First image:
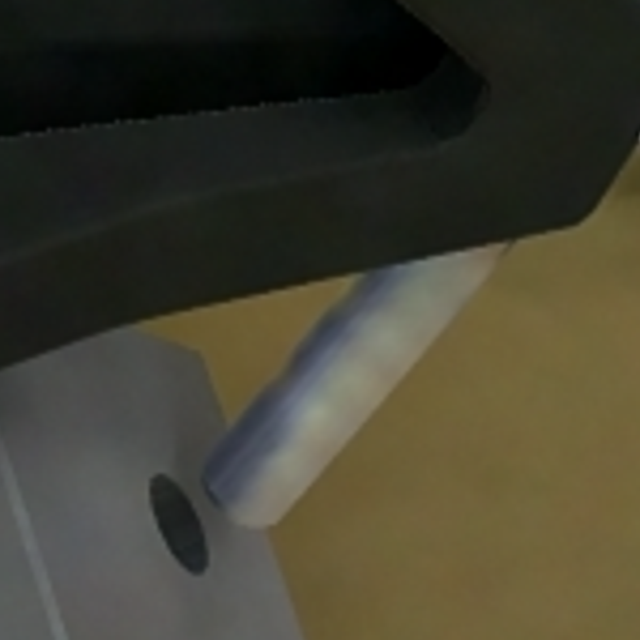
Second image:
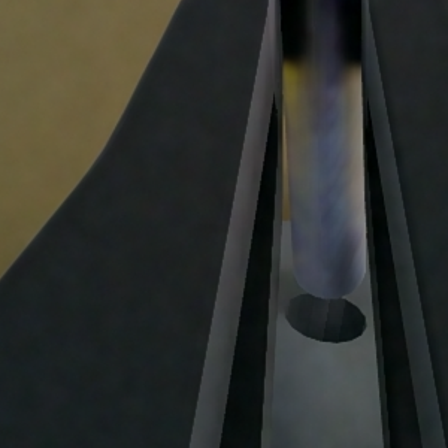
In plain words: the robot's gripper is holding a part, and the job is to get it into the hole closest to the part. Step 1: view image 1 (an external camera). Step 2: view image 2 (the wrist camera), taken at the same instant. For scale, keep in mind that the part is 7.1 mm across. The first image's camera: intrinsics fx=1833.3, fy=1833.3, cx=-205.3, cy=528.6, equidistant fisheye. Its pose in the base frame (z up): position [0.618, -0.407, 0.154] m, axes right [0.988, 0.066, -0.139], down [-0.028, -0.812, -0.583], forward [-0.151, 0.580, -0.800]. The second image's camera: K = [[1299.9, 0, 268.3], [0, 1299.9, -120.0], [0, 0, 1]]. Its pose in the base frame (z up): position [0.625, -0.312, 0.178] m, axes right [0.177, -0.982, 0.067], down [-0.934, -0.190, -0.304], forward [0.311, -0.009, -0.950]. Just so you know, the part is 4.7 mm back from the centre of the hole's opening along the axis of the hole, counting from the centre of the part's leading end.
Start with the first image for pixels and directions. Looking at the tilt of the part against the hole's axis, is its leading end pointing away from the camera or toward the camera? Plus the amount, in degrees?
12° away

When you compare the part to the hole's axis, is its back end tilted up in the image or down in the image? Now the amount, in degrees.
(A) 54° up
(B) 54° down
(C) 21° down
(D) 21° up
D

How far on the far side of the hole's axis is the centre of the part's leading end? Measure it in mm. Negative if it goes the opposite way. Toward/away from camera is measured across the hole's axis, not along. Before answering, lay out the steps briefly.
The first image: leading end at (235, 497), hole at (179, 524)
The second image: leading end at (329, 273), hole at (325, 317)
Let g be the gap along the axis, d the offset away from the first image's camera, and s the offset downward in the first image
s ≈ -0.1 mm
In the first image it looks 4.6 mm out along the axis: 0.93 g + 0.37 d = 4.6
In the second image it looks -0.3 mm across the axis (right is positive): -0.72 d + 0.69 s = -0.3
Solving: g = 4.8 mm, d = 0.3 mm
Answer: +0.3
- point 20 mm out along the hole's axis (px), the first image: (415, 414)
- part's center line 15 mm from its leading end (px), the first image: (355, 354)
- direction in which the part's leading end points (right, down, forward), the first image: [-0.44, 0.65, 0.62]
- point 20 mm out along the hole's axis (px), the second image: (356, 134)
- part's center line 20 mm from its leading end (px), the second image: (325, 136)
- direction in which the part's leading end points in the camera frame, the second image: [0.05, 0.79, 0.61]
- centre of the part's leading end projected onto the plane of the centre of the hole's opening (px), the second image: (322, 314)
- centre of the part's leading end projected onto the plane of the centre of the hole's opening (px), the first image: (181, 522)

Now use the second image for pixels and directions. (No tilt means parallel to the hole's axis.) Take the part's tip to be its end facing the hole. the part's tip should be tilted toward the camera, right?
yes

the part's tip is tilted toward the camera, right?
no
